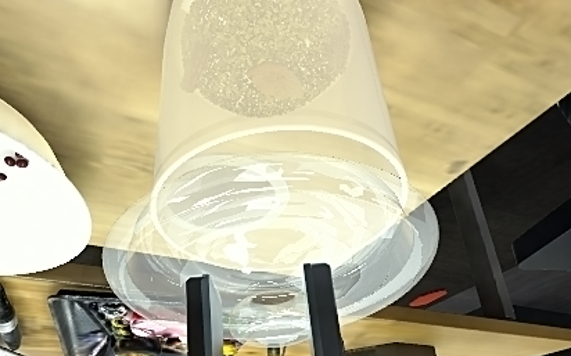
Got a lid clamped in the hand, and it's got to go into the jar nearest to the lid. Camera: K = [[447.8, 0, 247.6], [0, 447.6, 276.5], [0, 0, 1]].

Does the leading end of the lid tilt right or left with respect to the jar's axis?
left

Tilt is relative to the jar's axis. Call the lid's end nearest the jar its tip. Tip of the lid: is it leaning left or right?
Left.

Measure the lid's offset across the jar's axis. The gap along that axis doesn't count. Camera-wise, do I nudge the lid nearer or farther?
farther

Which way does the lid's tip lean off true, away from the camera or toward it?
Away

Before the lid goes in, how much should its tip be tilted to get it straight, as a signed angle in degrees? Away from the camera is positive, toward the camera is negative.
-3.6°

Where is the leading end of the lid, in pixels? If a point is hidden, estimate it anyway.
(267, 241)

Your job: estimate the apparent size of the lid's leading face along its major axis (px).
264

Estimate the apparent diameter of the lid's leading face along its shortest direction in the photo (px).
149

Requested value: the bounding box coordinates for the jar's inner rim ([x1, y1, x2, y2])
[156, 131, 401, 269]

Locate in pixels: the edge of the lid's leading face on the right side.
(396, 227)

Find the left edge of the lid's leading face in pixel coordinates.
(141, 253)

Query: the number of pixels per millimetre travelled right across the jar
2.8

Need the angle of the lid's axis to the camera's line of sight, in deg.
56.9

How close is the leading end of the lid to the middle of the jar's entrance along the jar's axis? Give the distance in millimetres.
19.4 mm

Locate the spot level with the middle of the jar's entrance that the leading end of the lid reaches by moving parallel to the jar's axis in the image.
(263, 188)
